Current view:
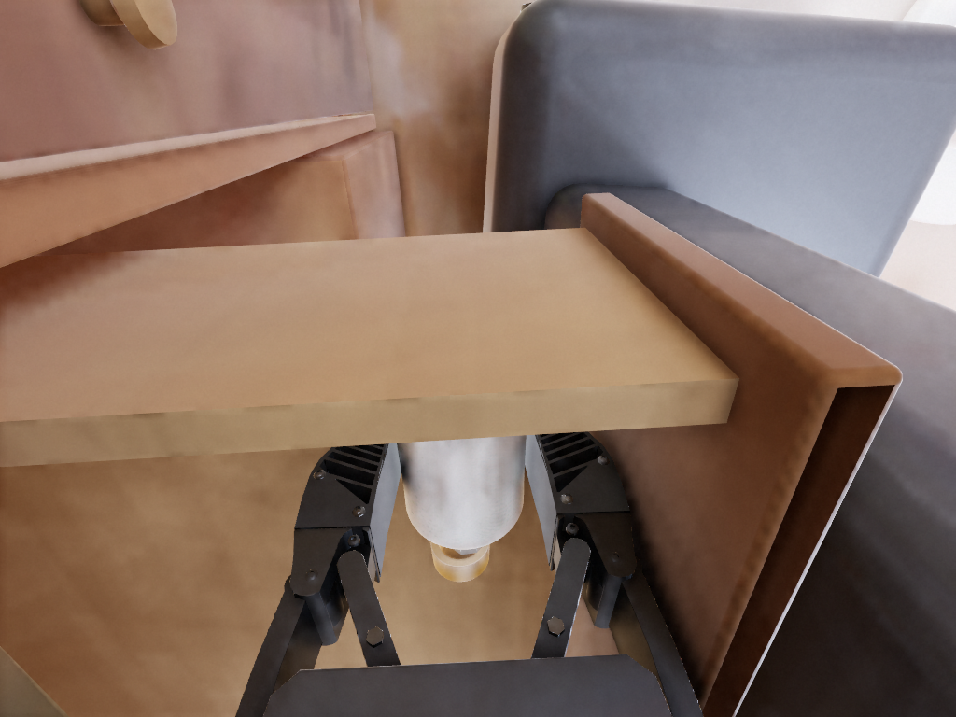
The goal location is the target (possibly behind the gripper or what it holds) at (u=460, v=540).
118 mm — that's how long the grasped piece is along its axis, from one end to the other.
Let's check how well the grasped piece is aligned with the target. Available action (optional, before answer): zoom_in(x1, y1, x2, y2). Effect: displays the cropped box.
zoom_in(350, 420, 520, 590)
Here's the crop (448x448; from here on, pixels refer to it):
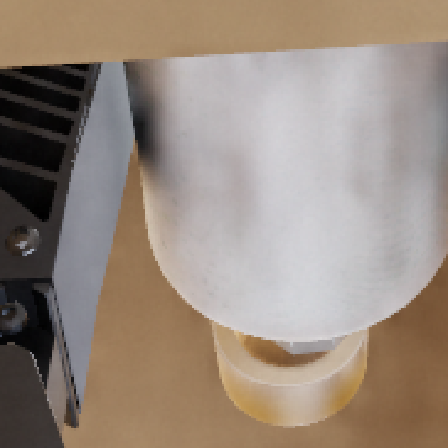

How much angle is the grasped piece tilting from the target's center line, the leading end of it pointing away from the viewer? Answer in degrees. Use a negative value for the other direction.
0

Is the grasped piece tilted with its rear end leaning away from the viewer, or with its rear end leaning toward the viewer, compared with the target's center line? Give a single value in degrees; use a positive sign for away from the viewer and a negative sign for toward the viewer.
0

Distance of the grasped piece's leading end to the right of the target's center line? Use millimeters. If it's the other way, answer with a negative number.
3.2

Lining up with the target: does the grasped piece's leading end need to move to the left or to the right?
Left
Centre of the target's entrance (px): [290, 318]
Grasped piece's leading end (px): [308, 310]
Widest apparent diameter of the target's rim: 113 px
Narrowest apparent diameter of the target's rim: 93 px
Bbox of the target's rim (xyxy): [234, 273, 346, 366]
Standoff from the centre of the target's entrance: 1.4 mm
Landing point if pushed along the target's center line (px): [308, 315]
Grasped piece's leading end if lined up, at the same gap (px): [290, 312]
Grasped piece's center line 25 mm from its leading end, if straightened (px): [302, 207]
